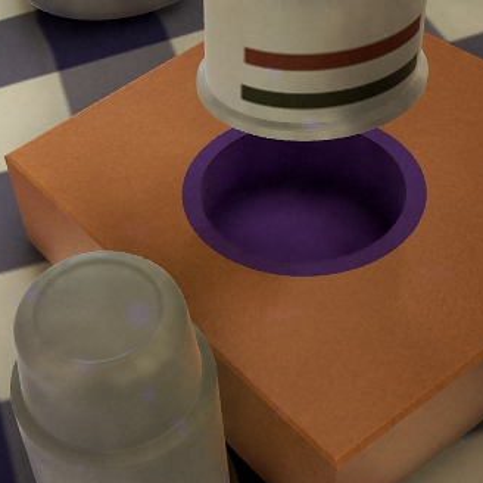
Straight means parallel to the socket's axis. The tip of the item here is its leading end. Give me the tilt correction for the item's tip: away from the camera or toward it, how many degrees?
Away from the camera, 6°
